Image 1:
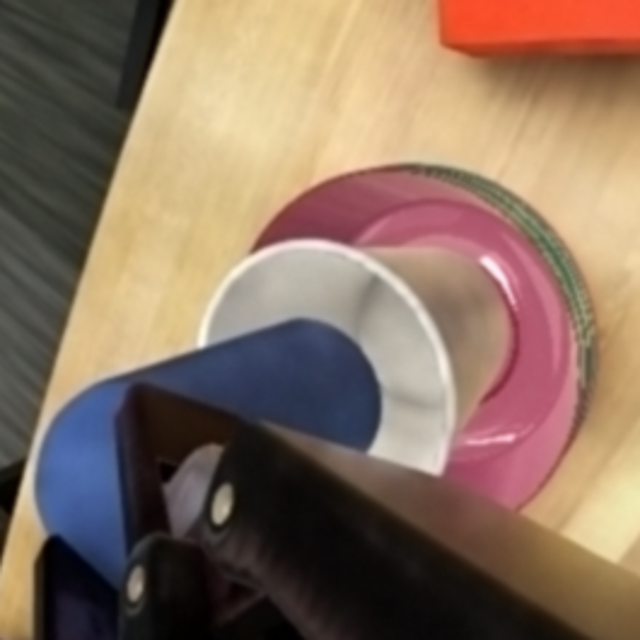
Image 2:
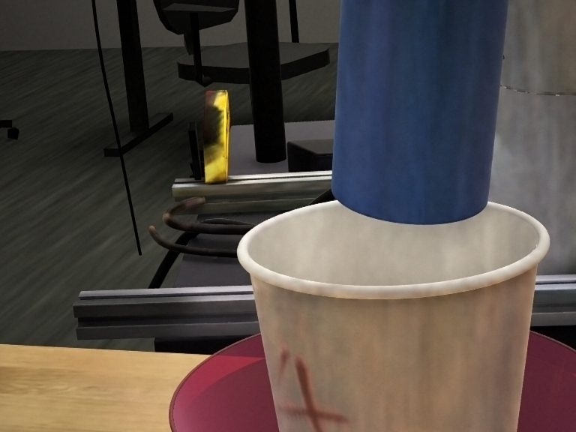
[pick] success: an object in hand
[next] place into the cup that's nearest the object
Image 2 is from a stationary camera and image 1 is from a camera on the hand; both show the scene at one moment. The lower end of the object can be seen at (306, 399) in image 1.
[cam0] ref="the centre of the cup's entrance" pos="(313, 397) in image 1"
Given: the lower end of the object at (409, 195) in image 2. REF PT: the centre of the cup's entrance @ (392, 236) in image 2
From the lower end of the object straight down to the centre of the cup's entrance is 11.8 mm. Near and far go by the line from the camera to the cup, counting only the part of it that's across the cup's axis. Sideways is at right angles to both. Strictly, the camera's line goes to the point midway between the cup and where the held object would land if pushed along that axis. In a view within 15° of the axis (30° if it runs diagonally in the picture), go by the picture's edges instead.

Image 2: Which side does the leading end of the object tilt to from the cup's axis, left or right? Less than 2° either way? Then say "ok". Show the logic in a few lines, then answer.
Leading end at (409, 195)
30 mm back along its center line: (420, 82)
If it were straight, that would be at (406, 79)
The difference has a component of 13.4 px right
At about 4.07 px/mm, that's 13.4 / 4.07 = 3.3 mm
Its back end leans asin(3.3 / 30) = 6° that way, so its leading end points left
Answer: left
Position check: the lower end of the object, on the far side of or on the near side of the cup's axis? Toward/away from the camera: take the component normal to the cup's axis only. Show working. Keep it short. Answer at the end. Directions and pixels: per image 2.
Image 2: leading end at (409, 195), cup at (392, 236)
Image 1: leading end at (306, 399), cup at (313, 397)
Let g be the gap along the axis, d the offset away from image 2's camera, and s the offset to the right in image 2
s ≈ 4.7 mm
In image 2 it looks 10.2 mm out along the axis: 0.95 g + 0.31 d = 10.2
In image 1 it looks -0.5 mm across the axis (down is positive): -0.78 d - 0.62 s = -0.5
Solving: g = 11.7 mm, d = -3.1 mm
Answer: near side
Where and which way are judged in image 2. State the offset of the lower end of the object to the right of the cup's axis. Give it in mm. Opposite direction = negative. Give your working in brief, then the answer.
Leading end at (409, 195), cup at (392, 236)
Gap along the axis ≈ 11.8 mm
Pushed straight in, it lands at (410, 239)
Its miss has a component of 18.3 px right
Scale that way ≈ 3.87 px/mm
Offset = 18.3 / 3.87 = 4.7 mm
Answer: 4.7
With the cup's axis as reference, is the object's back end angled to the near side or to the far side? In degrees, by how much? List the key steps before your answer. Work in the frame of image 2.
Leading end at (409, 195)
30 mm back along its center line: (420, 82)
If it were straight, that would be at (406, 79)
The difference has a component of 2.1 px to the near side
At about 0.8 px/mm, that's 2.1 / 0.8 = 2.6 mm
Its back end leans asin(2.6 / 30) = 5° that way, so its leading end points to the far side
Answer: 5° to the near side
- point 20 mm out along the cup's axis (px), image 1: (272, 419)
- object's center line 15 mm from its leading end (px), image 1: (280, 413)
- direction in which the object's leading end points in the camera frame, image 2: [-0.05, 0.92, 0.38]
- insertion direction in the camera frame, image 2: [0.05, 0.95, 0.30]
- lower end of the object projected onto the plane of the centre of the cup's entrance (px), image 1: (328, 386)
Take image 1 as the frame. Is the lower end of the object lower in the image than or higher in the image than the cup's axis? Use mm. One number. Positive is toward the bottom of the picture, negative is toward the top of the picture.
-0.5
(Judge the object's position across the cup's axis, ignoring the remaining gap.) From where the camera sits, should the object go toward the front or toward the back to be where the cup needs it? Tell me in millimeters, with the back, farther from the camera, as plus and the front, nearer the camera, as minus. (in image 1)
+5.7 mm
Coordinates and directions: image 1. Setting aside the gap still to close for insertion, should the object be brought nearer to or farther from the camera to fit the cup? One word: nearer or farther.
farther
